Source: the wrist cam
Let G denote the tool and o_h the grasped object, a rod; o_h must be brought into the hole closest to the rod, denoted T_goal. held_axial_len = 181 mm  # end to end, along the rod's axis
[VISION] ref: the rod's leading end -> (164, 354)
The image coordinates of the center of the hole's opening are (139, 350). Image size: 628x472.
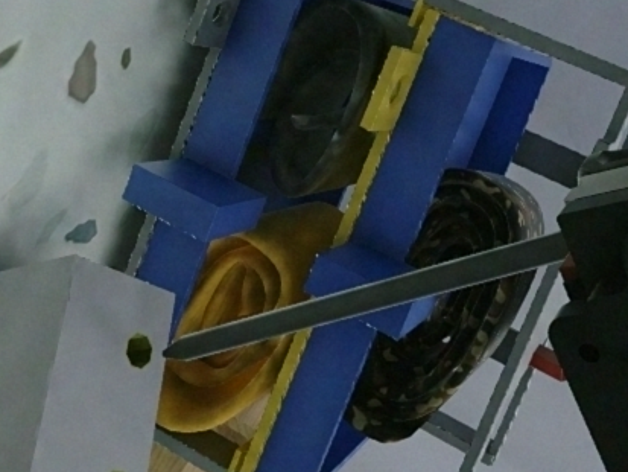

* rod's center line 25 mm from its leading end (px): (236, 334)
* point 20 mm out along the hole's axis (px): (195, 341)
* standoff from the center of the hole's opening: 12.0 mm
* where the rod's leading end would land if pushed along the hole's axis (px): (130, 359)
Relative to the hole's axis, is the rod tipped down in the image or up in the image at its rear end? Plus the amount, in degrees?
4 deg up
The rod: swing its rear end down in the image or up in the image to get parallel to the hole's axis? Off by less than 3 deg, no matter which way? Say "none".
down
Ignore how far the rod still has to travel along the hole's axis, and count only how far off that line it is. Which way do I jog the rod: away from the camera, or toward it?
away
